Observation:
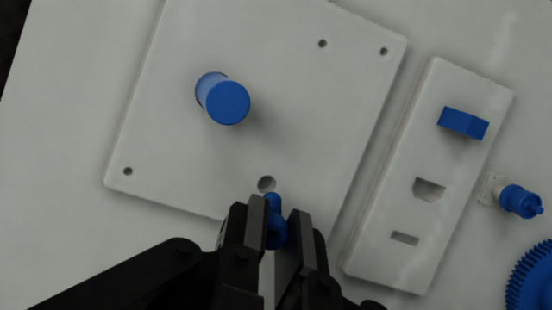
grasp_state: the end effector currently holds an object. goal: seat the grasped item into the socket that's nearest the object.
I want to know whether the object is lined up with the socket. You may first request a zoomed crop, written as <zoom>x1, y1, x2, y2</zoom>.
<zoom>220, 150, 320, 250</zoom>
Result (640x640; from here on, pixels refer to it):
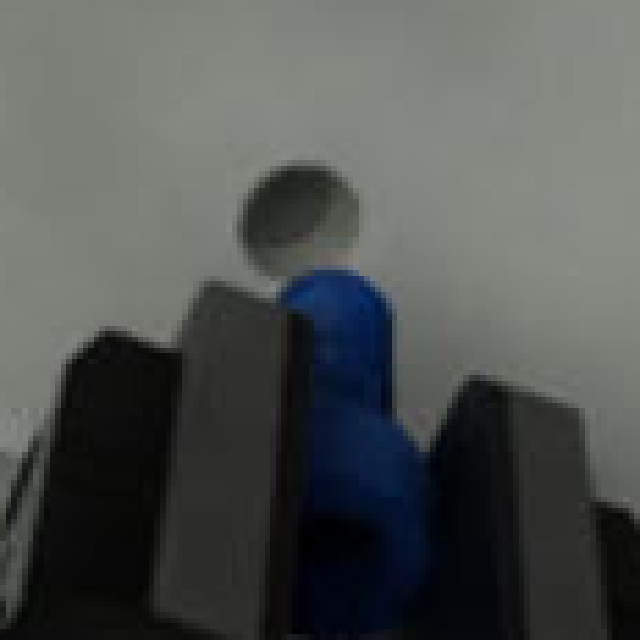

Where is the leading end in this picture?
(332, 318)

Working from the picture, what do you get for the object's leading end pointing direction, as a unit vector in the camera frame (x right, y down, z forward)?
[0.00, -0.44, 0.90]

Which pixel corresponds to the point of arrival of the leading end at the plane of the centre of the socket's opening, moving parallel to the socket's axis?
(281, 249)

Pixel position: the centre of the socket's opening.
(301, 224)

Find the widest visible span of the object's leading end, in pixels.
121 px

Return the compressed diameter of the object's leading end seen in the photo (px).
103 px

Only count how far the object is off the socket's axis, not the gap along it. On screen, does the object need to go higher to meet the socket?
Yes

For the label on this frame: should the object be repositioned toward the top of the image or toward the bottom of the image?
Top

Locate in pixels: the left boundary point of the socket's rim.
(240, 228)

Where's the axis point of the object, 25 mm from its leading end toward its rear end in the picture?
(328, 530)

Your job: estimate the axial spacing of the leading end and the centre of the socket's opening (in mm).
16.7 mm

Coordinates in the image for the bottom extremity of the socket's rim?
(301, 283)

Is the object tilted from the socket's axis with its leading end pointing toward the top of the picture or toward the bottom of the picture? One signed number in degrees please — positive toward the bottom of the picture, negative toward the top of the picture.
-13

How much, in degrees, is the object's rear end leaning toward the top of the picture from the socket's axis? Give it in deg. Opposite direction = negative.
-13
